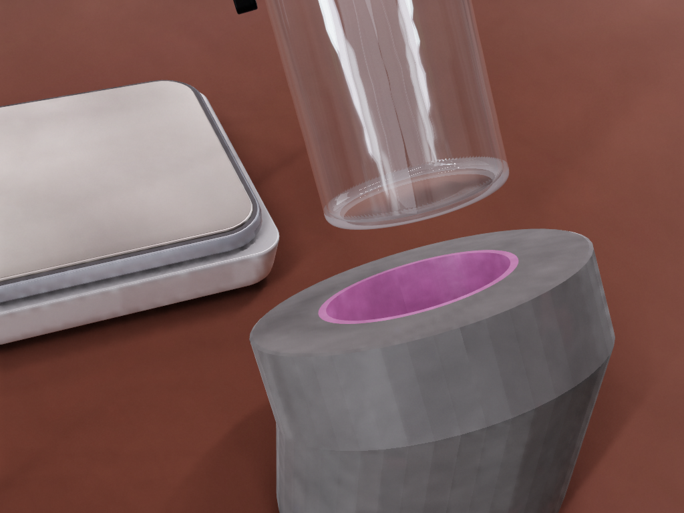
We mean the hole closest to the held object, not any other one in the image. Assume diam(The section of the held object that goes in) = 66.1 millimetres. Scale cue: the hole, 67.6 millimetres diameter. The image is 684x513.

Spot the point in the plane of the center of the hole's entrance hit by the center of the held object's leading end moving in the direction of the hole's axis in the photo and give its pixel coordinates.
[439, 277]

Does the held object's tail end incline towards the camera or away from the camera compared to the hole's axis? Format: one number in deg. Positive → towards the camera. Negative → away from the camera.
+4.4

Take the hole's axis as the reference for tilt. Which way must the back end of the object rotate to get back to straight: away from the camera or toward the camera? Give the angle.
Away from the camera, 4.4°

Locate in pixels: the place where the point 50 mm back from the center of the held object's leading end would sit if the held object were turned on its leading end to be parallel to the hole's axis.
[378, 59]

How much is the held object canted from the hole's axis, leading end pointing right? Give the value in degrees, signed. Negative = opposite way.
-1.4

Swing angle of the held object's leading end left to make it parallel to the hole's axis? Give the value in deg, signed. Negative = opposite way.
-1.4

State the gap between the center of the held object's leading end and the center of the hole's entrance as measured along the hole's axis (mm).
29.5 mm

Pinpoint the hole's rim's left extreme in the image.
[325, 309]

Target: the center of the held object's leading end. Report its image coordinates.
[417, 198]

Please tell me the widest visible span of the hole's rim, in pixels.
191 px

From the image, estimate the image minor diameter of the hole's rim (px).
46 px

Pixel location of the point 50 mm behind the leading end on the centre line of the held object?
[382, 59]

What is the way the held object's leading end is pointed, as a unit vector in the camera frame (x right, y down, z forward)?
[0.26, 0.93, 0.27]

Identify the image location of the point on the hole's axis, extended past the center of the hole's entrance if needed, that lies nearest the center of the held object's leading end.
[394, 205]

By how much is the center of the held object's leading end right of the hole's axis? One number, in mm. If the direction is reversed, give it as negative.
+8.3

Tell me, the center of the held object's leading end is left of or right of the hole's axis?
Right
